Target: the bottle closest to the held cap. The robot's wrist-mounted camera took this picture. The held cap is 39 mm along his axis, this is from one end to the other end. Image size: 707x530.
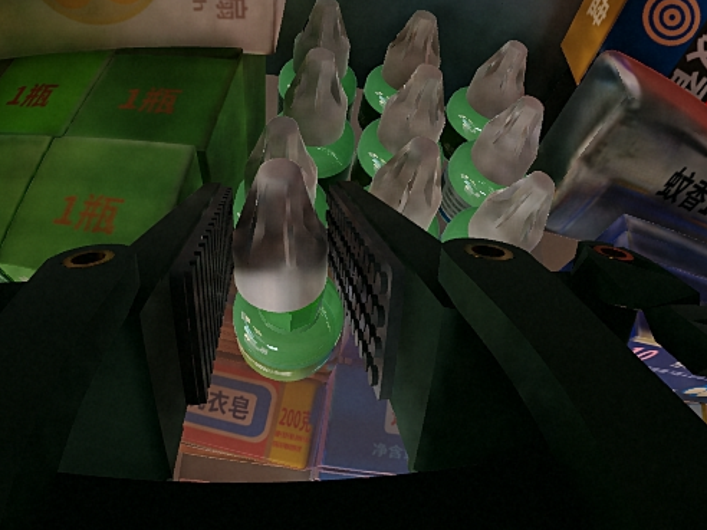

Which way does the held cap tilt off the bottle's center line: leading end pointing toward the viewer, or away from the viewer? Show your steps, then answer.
Leading end at (280, 274)
30 mm back along its center line: (280, 198)
If it were straight, that would be at (283, 219)
The difference has a component of 23.0 px away from the viewer
At about 3.49 px/mm, that's 23.0 / 3.49 = 6.6 mm
Its tail end leans asin(6.6 / 30) = 13° that way, so its leading end points toward the viewer
Final answer: Toward

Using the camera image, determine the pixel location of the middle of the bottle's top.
(291, 281)

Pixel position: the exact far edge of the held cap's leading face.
(283, 240)

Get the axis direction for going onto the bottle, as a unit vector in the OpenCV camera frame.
[-0.04, 0.40, 0.91]

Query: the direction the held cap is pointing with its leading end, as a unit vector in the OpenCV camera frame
[-0.01, 0.60, 0.80]

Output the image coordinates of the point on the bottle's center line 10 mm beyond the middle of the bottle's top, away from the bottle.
(293, 267)

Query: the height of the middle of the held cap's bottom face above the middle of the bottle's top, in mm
5.2 mm

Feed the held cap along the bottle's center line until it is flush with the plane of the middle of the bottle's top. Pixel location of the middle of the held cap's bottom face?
(280, 281)
